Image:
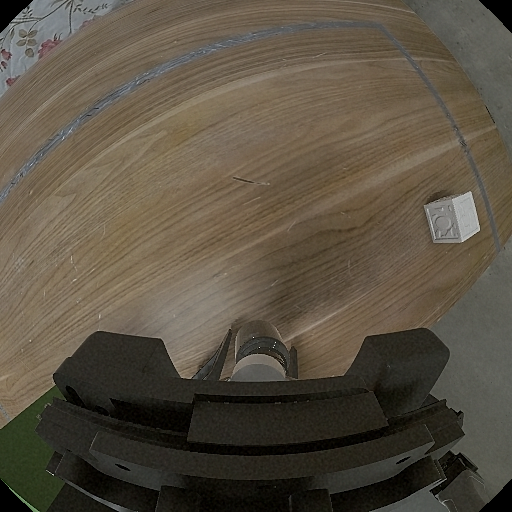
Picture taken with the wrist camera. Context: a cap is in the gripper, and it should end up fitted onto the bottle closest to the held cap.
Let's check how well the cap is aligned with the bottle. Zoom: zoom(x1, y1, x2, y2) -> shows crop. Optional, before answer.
zoom(200, 300, 330, 430)
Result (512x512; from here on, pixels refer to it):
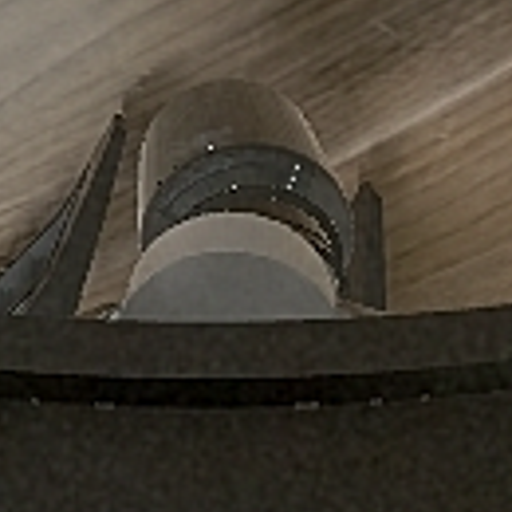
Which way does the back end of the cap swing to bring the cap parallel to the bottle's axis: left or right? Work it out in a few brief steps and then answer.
Leading end at (230, 305)
10 mm back along its center line: (229, 329)
If it were straight, that would be at (236, 334)
The difference has a component of 5.5 px left
At about 5.9 px/mm, that's 5.5 / 5.9 = 0.9 mm
Its back end leans asin(0.9 / 10) = 5° that way, so its leading end points right
Final answer: right
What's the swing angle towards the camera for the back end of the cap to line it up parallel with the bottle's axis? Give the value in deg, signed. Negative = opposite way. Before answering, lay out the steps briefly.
If it were straight, the cap would be seen about 32° from end-on
It's seen about 26° from end-on
Its back end leans 32 - 26 = 6° closer to the camera, so its leading end points farther from the camera
Final answer: -6
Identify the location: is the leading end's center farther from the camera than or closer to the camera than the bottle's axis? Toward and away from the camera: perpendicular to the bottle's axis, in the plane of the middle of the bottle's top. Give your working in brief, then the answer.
Leading end at (230, 305), bottle at (264, 311)
Gap along the axis ≈ 3.7 mm
Pushed straight on, it lands at (229, 295)
Its miss has a component of 23.0 px closer to the camera
Scale that way ≈ 4.42 px/mm
Offset = 23.0 / 4.42 = 5.2 mm
Final answer: closer
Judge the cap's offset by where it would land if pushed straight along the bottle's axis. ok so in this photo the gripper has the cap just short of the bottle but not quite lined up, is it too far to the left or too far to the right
too far to the left
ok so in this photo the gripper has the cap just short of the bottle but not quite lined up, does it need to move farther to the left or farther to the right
farther to the right
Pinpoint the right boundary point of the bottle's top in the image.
(352, 292)
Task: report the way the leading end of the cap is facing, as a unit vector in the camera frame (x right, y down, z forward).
[0.04, 0.07, 1.00]
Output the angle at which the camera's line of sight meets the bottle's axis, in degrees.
33
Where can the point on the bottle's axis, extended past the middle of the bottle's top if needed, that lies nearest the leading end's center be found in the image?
(267, 321)
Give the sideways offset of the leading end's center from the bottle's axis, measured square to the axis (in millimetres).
7.8
